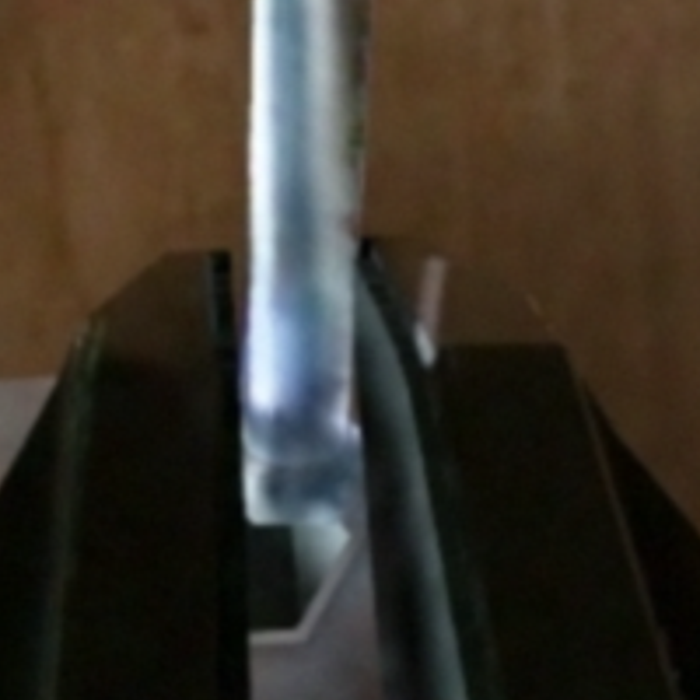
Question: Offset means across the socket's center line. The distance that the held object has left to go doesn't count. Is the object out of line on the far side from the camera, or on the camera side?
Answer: On the far side from the camera, 2.6 mm.

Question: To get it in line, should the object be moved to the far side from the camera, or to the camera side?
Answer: To the camera side, 2.6 mm.

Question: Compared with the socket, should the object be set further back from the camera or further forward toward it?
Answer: Further forward

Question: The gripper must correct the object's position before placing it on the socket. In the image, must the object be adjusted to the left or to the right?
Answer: To the left

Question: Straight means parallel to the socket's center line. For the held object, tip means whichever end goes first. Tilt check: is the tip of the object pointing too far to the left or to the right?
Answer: left

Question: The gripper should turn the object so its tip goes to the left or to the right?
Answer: So the tip goes to the right.

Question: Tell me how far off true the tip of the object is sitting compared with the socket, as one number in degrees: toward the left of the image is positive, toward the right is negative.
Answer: 7°

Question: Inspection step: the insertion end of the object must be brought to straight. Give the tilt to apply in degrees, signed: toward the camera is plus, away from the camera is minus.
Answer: -12°

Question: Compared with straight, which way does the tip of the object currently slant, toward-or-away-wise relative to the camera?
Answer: Toward the camera

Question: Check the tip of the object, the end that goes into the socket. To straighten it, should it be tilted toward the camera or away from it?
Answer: Away from it
